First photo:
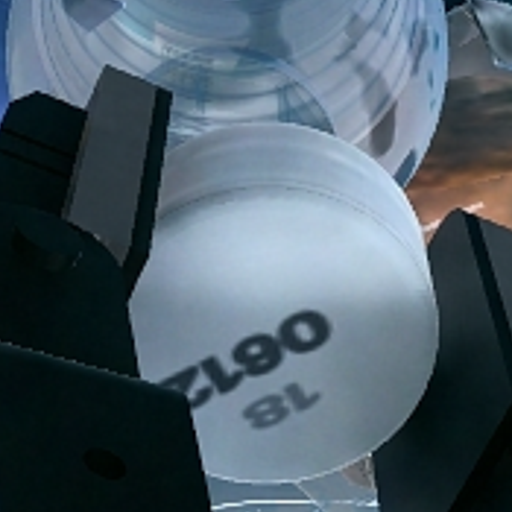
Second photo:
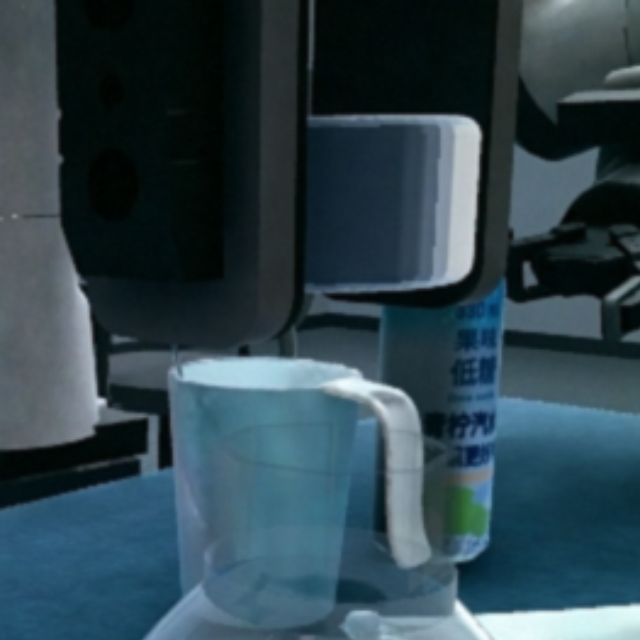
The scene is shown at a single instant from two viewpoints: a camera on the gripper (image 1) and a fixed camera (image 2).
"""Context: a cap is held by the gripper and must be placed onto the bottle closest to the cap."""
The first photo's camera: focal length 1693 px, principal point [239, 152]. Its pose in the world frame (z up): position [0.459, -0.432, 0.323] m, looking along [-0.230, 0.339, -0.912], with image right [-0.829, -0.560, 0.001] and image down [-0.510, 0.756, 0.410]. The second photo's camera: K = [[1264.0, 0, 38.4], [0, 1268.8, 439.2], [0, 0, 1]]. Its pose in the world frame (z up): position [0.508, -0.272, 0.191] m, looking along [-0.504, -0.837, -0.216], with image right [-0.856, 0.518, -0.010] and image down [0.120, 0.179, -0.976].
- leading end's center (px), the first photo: [265, 261]
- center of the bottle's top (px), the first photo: [223, 213]
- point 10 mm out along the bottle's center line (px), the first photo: [222, 257]
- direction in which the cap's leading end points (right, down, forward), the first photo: [0.01, -0.41, 0.91]
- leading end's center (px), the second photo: [317, 277]
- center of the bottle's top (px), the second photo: [332, 446]
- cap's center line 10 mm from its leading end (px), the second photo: [320, 179]
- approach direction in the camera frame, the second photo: [0.01, 0.98, 0.22]
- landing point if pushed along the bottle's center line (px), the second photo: [311, 435]
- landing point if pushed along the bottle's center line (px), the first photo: [262, 186]
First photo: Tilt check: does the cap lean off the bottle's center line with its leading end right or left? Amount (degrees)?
0 degrees
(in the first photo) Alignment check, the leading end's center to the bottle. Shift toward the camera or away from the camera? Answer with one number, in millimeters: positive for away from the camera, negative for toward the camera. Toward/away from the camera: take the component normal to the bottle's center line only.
+3.1
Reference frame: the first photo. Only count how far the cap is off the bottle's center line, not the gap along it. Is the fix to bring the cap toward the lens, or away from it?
Away from the lens, 3.1 mm.
